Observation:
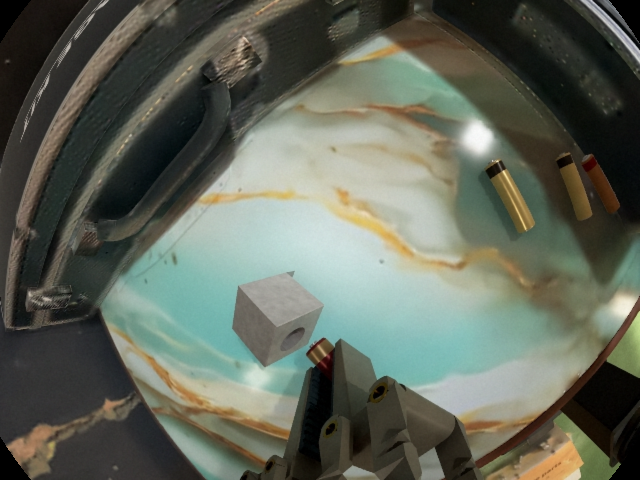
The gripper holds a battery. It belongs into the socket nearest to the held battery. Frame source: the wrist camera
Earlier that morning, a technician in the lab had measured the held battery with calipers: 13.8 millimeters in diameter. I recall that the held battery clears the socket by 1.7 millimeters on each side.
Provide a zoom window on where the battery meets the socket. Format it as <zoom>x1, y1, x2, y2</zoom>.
<zoom>250, 300, 350, 400</zoom>
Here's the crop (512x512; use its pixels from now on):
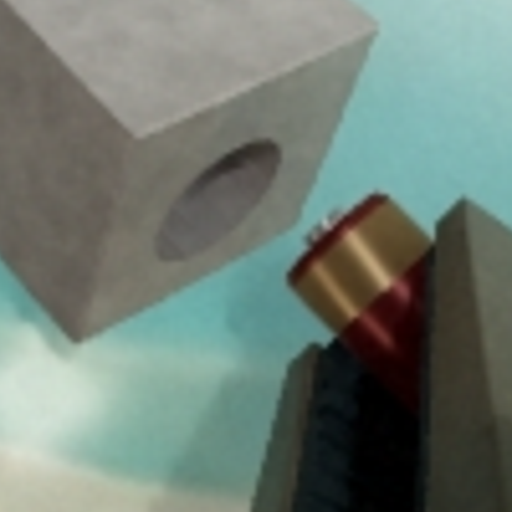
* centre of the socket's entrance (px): (219, 202)
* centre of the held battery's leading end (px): (321, 223)
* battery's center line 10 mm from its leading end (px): (390, 293)
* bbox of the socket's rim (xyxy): [154, 139, 280, 263]
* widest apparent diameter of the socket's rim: 163 px
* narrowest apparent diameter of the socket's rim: 63 px
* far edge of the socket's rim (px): (242, 222)
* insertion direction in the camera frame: [-0.70, -0.48, 0.53]
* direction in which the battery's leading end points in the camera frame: [-0.69, -0.63, 0.35]
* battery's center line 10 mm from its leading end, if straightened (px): (391, 286)
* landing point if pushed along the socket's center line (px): (256, 162)
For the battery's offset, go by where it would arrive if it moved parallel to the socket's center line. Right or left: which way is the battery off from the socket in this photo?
It's off to the right.
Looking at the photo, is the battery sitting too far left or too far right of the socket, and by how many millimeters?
Too far right, 5.8 mm
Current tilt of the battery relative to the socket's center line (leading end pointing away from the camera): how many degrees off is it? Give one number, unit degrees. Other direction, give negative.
-13
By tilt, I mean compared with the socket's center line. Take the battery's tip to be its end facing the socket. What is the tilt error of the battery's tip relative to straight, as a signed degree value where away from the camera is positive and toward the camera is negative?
-13°
